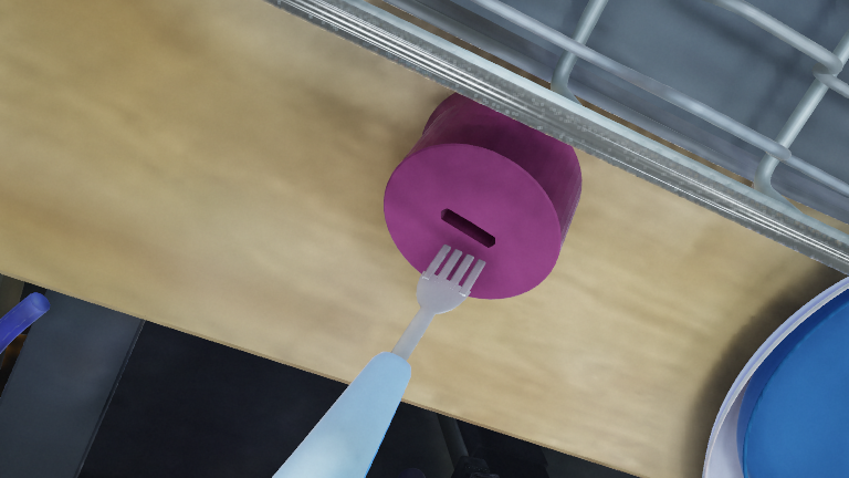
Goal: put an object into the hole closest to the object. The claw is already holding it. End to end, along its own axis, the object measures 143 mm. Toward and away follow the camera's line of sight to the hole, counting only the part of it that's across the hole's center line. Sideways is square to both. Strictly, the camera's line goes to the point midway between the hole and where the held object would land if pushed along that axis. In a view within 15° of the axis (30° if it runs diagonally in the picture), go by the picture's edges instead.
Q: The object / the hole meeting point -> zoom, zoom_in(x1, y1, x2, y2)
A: zoom_in(330, 150, 580, 400)
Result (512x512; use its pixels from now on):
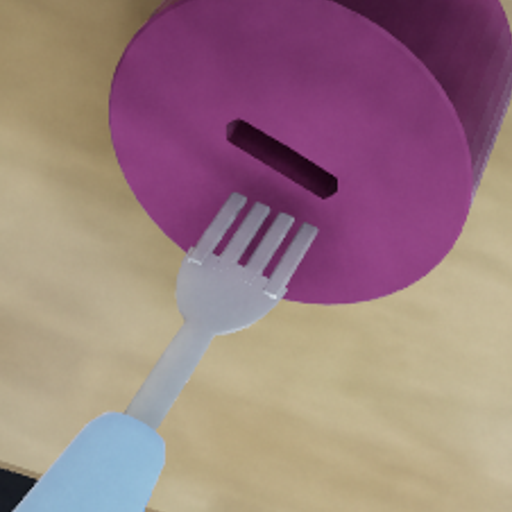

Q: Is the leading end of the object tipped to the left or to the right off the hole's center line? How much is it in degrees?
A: Right, 2°

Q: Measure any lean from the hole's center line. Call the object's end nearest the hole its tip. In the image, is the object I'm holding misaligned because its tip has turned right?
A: Yes

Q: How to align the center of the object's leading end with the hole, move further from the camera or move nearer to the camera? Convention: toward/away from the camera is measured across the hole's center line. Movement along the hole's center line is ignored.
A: Nearer

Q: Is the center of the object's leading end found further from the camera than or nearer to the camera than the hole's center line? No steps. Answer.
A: Further

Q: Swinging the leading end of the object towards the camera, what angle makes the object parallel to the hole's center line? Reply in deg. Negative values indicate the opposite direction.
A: -5

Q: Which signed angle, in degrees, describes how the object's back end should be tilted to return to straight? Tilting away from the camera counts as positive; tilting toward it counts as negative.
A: -5°
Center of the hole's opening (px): (281, 158)
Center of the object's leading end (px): (275, 210)
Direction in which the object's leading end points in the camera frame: [0.43, -0.60, 0.67]
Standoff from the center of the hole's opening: 2.4 mm
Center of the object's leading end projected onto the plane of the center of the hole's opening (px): (279, 203)
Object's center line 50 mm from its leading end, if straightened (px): (172, 396)
